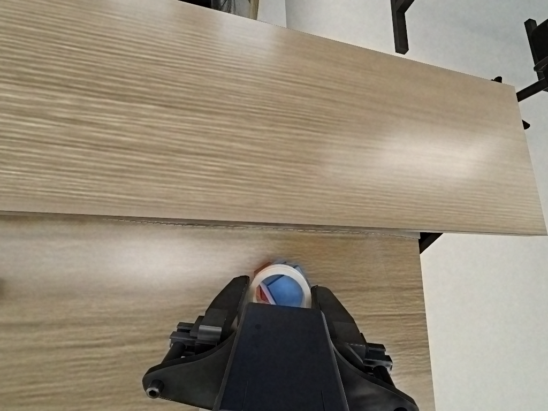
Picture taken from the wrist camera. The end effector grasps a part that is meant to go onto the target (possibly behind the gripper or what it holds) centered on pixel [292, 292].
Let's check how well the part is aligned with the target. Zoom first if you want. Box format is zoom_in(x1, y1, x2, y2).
zoom_in(190, 230, 330, 370)
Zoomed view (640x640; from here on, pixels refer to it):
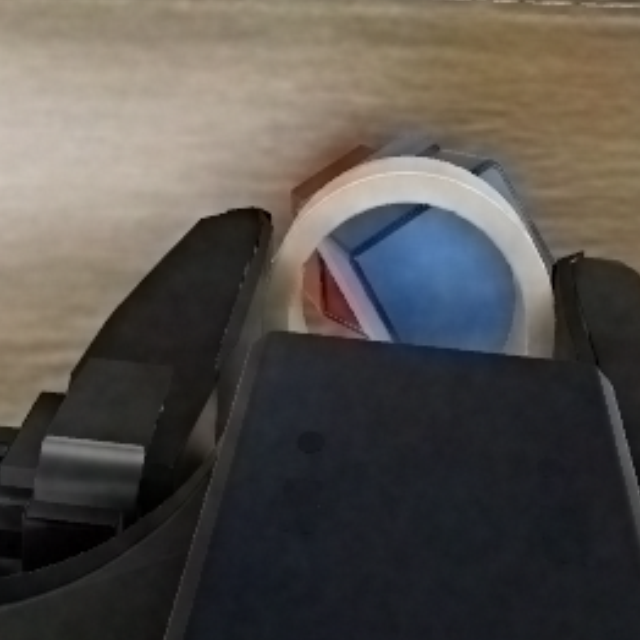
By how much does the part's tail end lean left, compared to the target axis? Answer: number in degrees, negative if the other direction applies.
14
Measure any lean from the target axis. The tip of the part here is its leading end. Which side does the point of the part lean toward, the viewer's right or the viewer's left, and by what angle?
The viewer's right, 14°
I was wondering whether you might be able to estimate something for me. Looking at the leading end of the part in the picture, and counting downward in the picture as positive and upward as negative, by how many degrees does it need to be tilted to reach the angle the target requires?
+5°
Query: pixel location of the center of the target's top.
x=469, y=286
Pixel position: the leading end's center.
x=408, y=293
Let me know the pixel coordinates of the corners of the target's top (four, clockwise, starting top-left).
x=343, y=255, x=496, y=153, x=589, y=315, x=439, y=427
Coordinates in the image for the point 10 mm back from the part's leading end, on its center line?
x=407, y=314
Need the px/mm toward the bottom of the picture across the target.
6.7
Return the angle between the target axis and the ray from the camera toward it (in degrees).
20°
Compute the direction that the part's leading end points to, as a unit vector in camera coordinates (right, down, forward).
[0.03, 0.12, 0.99]
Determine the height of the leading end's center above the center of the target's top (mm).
6.3 mm
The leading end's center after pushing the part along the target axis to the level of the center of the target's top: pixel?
x=398, y=286
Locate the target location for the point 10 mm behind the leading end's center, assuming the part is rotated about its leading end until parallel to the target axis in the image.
x=425, y=307
